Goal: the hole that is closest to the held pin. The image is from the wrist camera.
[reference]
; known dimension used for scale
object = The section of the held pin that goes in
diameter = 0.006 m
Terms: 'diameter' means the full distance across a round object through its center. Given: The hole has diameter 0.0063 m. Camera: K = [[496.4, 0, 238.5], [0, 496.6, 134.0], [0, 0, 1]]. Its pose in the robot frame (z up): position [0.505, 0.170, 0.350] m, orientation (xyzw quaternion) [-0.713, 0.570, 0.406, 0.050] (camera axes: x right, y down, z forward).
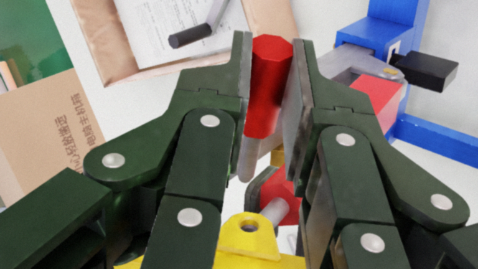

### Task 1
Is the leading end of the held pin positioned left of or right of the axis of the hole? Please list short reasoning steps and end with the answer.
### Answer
Leading end at (244, 178), hole at (249, 224)
Gap along the axis ≈ 8.4 mm
Pushed straight in, it lands at (243, 197)
Its miss has a component of 7.4 px left
Scale that way ≈ 2.88 px/mm
Offset = 7.4 / 2.88 = 2.6 mm
So: left
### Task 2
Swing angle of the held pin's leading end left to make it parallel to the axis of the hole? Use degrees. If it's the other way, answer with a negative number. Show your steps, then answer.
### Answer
Leading end at (244, 178)
50 mm back along its center line: (268, 64)
If it were straight, that would be at (251, 42)
The difference has a component of 17.2 px right
At about 3.44 px/mm, that's 17.2 / 3.44 = 5.0 mm
Its rear end leans asin(5.0 / 50) = 6° that way, so its leading end points left
So: -6
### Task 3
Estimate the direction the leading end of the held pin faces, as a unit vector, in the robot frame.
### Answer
[-0.97, 0.23, -0.11]
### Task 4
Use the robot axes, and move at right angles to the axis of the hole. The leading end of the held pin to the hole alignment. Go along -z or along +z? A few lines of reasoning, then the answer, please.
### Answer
Move right ≈ 2.6 mm, along [-0.01, -0.80, -0.60]
Move farther from the camera ≈ -14.7 mm, along [-0.02, 0.60, -0.80]
z: 2.6 × -0.6 + -14.7 × -0.8 = 10.2 mm
So: +z
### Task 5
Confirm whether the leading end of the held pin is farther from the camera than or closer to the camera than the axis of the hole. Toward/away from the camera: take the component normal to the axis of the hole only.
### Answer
farther
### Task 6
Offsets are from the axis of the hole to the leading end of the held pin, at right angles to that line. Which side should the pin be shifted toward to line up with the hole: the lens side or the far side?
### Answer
the lens side
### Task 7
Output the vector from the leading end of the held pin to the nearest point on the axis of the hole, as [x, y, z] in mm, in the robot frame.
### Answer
[0.3, -10.8, 10.3]
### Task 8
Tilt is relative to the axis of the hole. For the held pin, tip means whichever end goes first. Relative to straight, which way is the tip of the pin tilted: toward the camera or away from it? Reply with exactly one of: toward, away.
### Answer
away
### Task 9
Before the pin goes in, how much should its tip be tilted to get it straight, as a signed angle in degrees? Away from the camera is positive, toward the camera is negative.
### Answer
-14°
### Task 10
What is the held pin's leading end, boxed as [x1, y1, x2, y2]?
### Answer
[237, 172, 252, 184]
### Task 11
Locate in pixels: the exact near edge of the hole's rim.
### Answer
(249, 231)
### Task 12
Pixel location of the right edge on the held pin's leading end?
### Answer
(252, 179)
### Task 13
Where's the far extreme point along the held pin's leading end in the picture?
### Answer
(245, 172)
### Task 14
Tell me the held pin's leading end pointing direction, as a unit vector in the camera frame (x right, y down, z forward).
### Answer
[-0.12, 0.70, 0.70]
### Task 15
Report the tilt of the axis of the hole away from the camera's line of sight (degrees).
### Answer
49°
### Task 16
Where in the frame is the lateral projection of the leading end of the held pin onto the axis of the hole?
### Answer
(250, 204)
